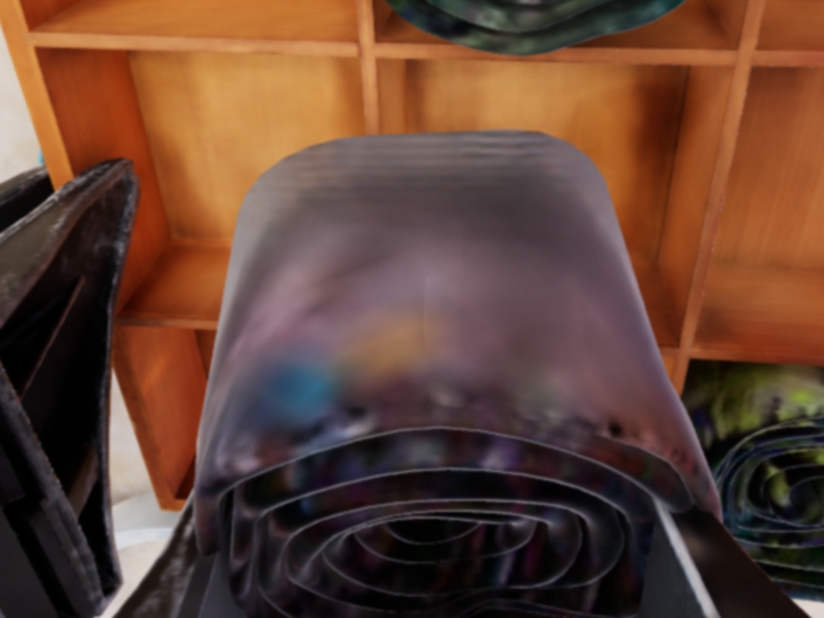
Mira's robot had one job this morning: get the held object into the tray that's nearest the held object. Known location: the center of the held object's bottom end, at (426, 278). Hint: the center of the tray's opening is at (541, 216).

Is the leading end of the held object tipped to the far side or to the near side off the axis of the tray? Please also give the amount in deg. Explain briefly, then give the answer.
If it were straight, the held object would be seen about 36° from end-on
It's seen about 47° from end-on
Its rear end leans 47 - 36 = 11° to the far side, so its leading end points to the near side
So: 11° to the near side
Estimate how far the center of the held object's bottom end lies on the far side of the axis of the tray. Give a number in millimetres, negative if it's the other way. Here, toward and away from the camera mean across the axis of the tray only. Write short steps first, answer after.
Leading end at (426, 278), tray at (541, 216)
Gap along the axis ≈ 30.5 mm
Pushed straight in, it lands at (439, 211)
Its miss has a component of 3.8 px to the far side
Scale that way ≈ 3.38 px/mm
Offset = 3.8 / 3.38 = 1.1 mm
So: 1.1
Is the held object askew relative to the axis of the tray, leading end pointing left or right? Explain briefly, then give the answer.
Leading end at (426, 278)
50 mm back along its center line: (439, 476)
If it were straight, that would be at (394, 440)
The difference has a component of 45.9 px right
At about 5.55 px/mm, that's 45.9 / 5.55 = 8.3 mm
Its rear end leans asin(8.3 / 50) = 10° that way, so its leading end points left
So: left
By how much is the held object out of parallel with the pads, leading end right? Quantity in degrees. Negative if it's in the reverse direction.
0
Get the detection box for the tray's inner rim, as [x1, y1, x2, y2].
[374, 57, 738, 348]
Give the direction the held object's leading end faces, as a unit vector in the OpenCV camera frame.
[-0.04, -0.73, 0.69]
